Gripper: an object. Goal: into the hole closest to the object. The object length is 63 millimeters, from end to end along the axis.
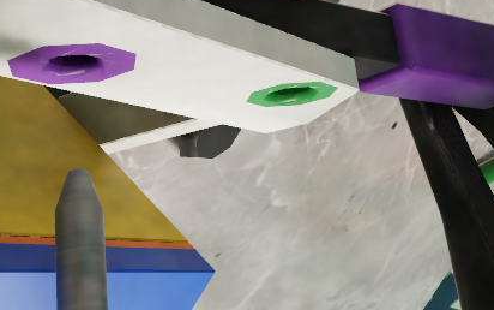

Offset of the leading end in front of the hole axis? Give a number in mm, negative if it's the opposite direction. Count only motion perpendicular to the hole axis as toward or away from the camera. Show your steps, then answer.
Leading end at [77, 170], hole at [72, 65]
Gap along the axis ≈ 14.8 mm
Pushed straight in, it lands at [72, 57]
Its miss has a component of 7.5 px toward the viewer
Scale that way ≈ 2.34 px/mm
Offset = 7.5 / 2.34 = 3.2 mm
So: 3.2
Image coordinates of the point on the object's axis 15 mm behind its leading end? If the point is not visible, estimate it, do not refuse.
[81, 295]
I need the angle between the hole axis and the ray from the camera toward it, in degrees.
72 deg
